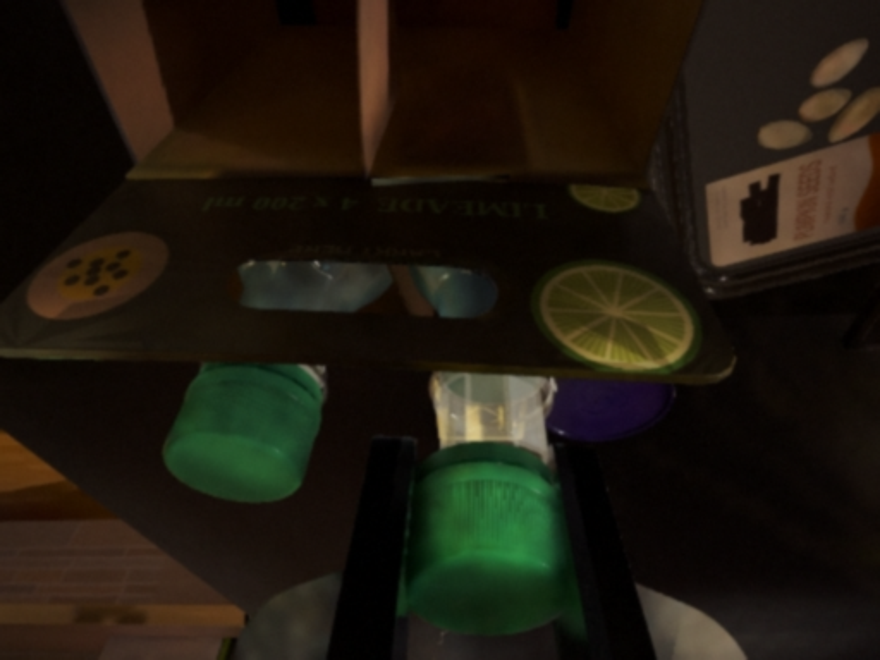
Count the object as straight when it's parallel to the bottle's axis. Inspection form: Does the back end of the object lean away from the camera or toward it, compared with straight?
The back end leans 8° toward the camera.
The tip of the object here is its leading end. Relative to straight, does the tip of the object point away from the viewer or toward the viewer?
away
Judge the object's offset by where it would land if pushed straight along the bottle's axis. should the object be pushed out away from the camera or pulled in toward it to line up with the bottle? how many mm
pushed out away from the camera, 1.8 mm
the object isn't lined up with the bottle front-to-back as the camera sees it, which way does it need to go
back, away from the camera
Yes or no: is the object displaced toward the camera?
Yes
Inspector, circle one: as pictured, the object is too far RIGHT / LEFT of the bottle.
Left
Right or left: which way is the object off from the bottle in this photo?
It's off to the left.
